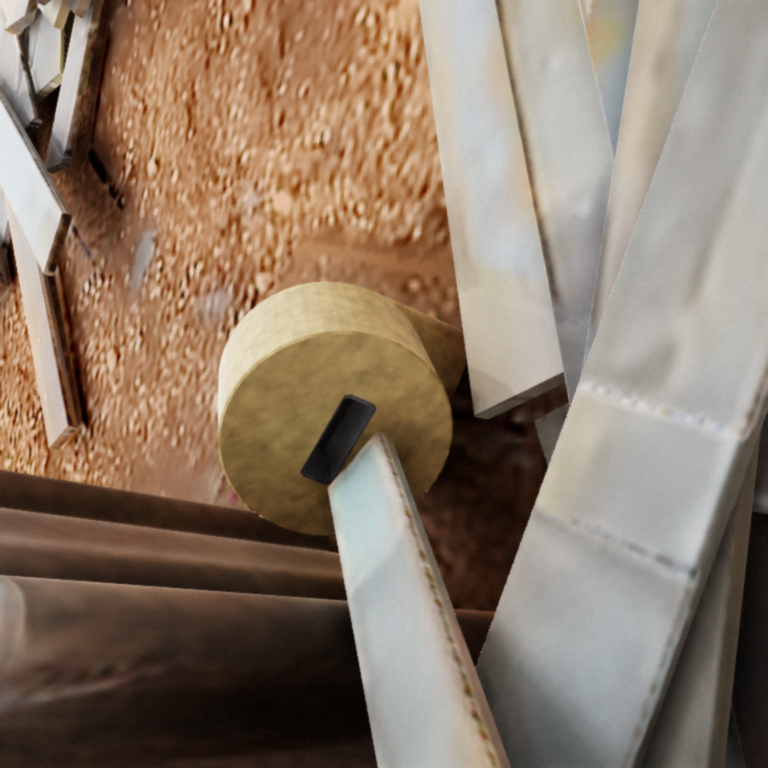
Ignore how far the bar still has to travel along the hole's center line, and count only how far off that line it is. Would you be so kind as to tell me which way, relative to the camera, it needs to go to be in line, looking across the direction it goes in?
Toward the camera
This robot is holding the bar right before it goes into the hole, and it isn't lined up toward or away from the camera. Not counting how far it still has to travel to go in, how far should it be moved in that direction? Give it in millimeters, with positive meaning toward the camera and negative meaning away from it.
+5.6 mm
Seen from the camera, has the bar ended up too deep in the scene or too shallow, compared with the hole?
Too deep
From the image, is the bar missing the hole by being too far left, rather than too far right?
No
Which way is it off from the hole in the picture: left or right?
Right
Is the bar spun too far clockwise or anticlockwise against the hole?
clockwise
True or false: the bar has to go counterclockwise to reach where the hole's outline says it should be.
True.
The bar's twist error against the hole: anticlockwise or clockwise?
The twist error is clockwise.
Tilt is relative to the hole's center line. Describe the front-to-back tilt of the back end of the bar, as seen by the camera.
Leaning toward the camera
